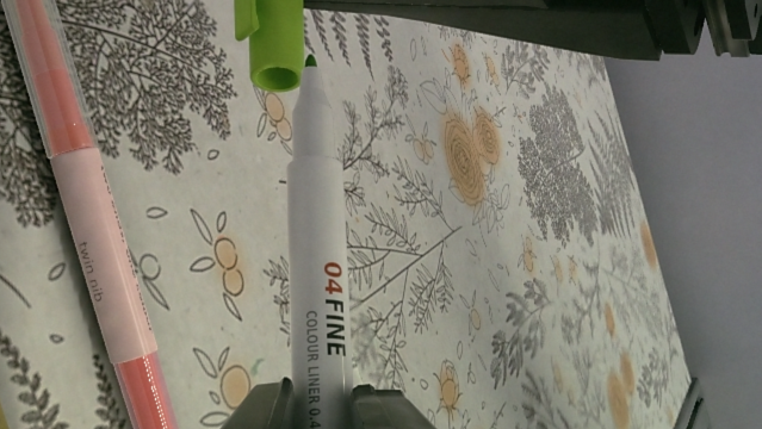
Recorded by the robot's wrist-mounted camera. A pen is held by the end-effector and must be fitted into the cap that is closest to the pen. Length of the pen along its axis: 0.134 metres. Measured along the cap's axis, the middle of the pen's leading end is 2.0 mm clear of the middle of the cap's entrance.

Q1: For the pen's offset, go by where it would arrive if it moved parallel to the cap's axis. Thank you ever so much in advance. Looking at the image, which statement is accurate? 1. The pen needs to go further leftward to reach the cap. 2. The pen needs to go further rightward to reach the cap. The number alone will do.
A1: 1

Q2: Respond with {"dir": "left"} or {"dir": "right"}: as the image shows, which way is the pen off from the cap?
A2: {"dir": "right"}

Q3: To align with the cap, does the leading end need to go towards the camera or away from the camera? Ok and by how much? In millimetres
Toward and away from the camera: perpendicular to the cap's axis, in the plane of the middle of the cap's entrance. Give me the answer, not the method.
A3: away, 11.9 mm
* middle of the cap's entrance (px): x=277, y=78
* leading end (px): x=310, y=54
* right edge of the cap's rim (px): x=298, y=78
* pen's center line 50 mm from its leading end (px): x=319, y=307
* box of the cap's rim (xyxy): [256, 67, 297, 88]
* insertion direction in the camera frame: [-0.03, -0.94, 0.34]
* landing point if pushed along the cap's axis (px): x=310, y=45
